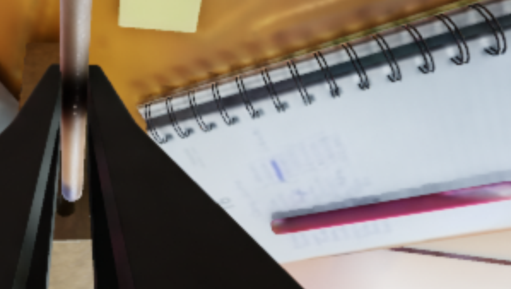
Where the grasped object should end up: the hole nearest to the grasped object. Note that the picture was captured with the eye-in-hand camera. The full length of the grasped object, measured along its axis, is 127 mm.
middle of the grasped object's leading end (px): [71, 192]
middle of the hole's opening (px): [65, 205]
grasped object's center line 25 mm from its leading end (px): [72, 153]
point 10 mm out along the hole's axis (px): [65, 187]
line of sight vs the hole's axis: 31°
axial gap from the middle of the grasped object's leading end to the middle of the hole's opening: 2.9 mm
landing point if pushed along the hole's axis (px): [71, 197]
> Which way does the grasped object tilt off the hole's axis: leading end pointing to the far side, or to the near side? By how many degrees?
6° to the far side
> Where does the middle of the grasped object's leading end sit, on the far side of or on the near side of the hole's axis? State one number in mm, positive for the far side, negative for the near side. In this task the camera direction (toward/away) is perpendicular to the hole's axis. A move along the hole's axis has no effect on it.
+2.6
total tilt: 6°
